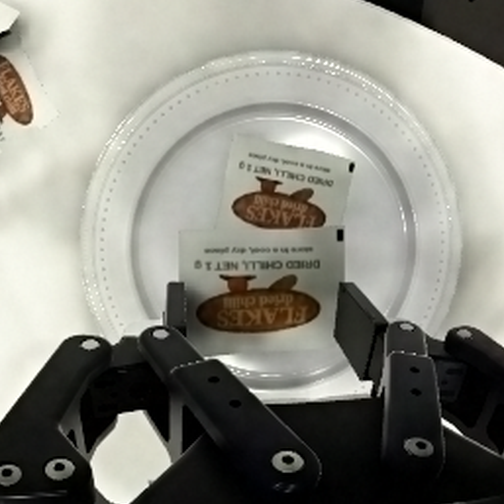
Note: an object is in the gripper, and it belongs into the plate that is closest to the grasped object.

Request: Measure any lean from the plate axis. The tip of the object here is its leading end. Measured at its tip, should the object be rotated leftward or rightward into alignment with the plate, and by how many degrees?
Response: Rightward, 7°
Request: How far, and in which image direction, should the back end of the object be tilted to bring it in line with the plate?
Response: 7° to the left
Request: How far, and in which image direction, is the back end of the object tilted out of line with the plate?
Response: 7° to the right
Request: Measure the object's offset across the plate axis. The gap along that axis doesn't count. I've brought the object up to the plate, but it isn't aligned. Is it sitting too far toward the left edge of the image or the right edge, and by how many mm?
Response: The left edge, 10.0 mm
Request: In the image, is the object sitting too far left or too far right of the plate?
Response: Left
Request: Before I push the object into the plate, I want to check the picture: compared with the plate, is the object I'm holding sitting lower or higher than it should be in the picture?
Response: lower
